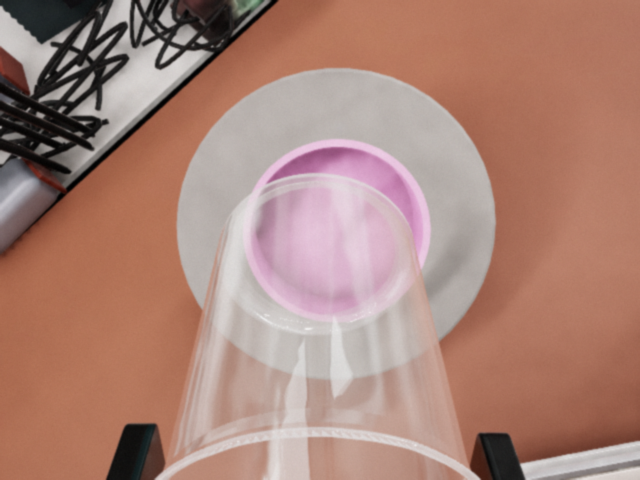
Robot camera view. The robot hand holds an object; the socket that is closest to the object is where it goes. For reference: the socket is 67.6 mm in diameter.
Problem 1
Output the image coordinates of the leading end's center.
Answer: [316, 255]
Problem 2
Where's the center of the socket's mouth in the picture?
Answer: [337, 234]
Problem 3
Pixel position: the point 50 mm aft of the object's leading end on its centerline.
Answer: [316, 366]
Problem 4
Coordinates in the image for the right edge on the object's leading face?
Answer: [412, 256]
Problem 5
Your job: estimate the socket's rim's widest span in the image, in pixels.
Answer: 173 px
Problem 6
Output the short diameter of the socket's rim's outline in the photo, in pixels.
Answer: 167 px
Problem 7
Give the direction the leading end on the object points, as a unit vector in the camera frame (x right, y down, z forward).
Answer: [0.00, -0.57, 0.82]
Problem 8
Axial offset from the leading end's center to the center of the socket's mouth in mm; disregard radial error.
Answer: Unclear from nearly end-on: about 20 to 44 mm. A look from the side would help.
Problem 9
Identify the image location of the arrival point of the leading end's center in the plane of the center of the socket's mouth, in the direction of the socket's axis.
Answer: [315, 236]
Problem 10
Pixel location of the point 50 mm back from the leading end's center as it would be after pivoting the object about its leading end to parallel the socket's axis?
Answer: [320, 306]
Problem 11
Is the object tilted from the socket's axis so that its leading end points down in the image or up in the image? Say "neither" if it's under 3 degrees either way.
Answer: up
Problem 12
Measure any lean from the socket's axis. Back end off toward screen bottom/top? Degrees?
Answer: Toward screen bottom, 21°
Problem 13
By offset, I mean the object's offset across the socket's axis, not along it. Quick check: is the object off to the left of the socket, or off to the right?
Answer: It's off to the left.
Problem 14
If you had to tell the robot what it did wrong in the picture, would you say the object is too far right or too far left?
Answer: I'd say it's too far left.
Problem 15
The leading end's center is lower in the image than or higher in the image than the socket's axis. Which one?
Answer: lower
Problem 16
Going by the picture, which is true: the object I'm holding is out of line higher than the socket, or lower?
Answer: lower
